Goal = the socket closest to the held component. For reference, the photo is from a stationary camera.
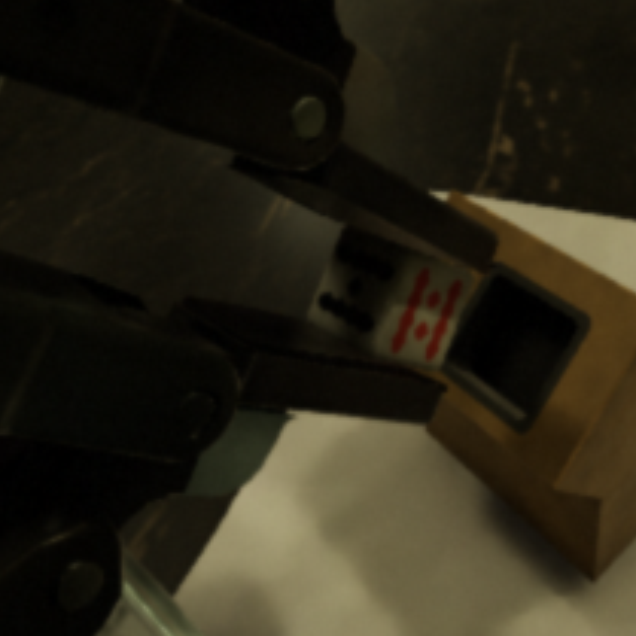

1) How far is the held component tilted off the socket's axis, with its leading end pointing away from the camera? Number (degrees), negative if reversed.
-5
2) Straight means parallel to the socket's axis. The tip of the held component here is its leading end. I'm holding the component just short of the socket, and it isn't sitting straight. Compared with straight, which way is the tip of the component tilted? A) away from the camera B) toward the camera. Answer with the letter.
B
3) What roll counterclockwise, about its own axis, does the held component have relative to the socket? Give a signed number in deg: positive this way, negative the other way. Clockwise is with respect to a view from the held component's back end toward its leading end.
9
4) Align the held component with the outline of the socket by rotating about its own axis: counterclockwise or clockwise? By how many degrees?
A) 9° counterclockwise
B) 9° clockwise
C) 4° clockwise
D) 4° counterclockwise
B
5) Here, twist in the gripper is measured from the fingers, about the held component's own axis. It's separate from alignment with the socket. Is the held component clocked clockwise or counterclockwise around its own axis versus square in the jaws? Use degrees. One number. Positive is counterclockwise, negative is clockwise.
-1
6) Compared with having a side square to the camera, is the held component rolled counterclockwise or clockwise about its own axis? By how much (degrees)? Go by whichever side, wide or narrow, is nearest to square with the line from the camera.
clockwise, 5°
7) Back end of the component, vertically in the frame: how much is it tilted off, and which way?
4°, down
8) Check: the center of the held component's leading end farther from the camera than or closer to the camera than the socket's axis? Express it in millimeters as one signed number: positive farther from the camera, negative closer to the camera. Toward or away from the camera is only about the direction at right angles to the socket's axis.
1.5
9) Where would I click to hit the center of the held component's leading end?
(424, 307)
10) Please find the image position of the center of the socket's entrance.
(508, 343)
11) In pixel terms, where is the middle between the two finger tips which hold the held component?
(420, 307)
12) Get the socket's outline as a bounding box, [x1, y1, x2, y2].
[442, 271, 580, 422]
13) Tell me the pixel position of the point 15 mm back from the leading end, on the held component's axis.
(358, 286)
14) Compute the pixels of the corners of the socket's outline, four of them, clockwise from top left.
(497, 271), (580, 323), (521, 422), (442, 360)
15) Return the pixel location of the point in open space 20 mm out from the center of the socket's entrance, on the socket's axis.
(452, 316)
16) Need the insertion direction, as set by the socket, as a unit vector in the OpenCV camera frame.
[0.58, 0.39, 0.72]
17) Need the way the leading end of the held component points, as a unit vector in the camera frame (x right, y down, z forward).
[0.67, 0.34, 0.66]
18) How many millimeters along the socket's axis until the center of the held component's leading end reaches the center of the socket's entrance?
25.9 mm
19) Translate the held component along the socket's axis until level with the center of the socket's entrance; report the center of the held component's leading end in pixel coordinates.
(500, 343)
